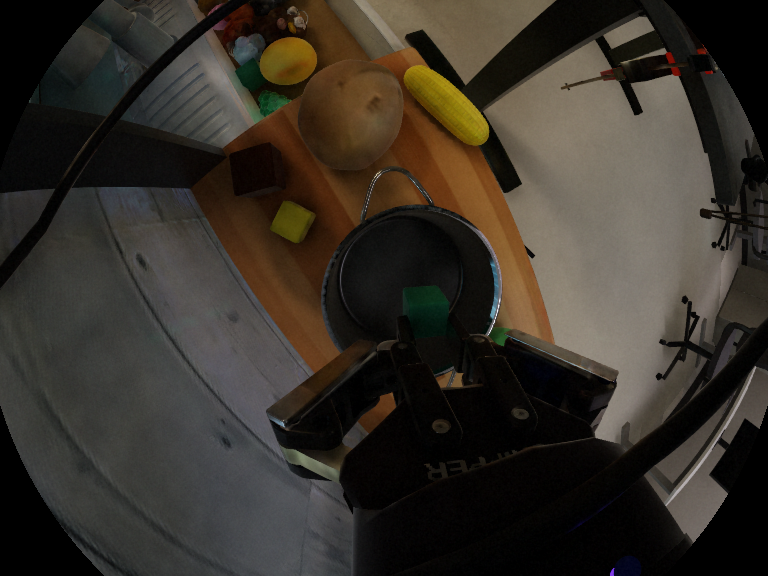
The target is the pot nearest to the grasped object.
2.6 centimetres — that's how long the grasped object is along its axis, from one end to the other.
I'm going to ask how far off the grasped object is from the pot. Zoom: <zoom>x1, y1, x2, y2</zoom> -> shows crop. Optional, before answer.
<zoom>250, 110, 530, 390</zoom>
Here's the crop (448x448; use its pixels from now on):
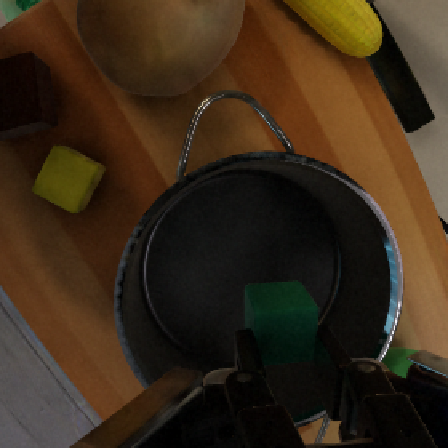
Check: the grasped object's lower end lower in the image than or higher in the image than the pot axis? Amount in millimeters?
Higher, 0.9 mm
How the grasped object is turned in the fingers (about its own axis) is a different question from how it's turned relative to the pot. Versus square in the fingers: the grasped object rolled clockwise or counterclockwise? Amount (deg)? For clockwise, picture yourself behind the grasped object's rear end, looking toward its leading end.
0 degrees
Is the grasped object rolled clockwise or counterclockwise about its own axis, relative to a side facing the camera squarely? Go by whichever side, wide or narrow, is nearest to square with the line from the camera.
Clockwise
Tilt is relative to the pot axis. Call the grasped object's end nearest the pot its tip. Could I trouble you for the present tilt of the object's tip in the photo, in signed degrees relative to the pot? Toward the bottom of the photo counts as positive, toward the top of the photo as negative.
-8°
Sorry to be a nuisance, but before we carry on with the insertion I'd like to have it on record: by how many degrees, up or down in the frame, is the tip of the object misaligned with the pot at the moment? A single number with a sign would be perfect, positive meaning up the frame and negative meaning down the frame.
+8°
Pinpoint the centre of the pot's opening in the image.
(269,307)
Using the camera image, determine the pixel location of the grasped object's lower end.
(272,307)
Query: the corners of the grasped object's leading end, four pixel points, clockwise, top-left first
(243,283), (300,279), (297,329), (244,334)
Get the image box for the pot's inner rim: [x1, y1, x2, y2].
[122, 160, 396, 429]
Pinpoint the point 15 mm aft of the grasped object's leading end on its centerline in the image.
(280,324)
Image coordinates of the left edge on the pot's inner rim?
(122,312)
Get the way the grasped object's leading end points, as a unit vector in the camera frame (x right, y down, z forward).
[-0.11, -0.40, 0.91]
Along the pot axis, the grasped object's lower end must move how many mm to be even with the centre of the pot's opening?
1.9 mm
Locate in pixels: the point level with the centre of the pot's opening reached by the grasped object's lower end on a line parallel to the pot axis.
(270,305)
